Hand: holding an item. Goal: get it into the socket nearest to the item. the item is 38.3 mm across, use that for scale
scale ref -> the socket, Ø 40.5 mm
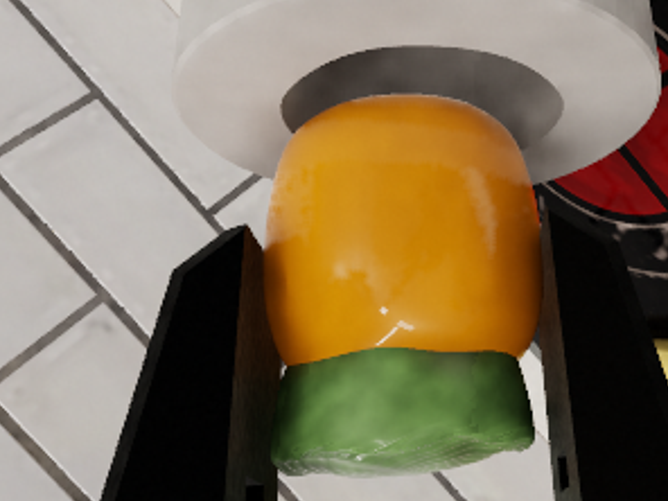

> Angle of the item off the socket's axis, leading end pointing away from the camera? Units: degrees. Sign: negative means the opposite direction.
-2
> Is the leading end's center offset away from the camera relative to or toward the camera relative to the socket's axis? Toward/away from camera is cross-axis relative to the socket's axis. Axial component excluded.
away
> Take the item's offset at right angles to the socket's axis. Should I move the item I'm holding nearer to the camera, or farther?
I should move it nearer.
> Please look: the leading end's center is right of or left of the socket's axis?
left
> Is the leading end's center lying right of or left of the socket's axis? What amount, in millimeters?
3 mm left
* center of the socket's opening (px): [425, 116]
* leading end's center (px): [405, 131]
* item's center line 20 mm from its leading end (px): [406, 260]
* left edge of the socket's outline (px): [281, 118]
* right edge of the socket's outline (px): [562, 114]
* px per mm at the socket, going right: 6.9
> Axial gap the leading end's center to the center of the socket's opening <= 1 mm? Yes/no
yes
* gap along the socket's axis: 0 mm
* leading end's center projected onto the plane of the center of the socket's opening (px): [405, 128]
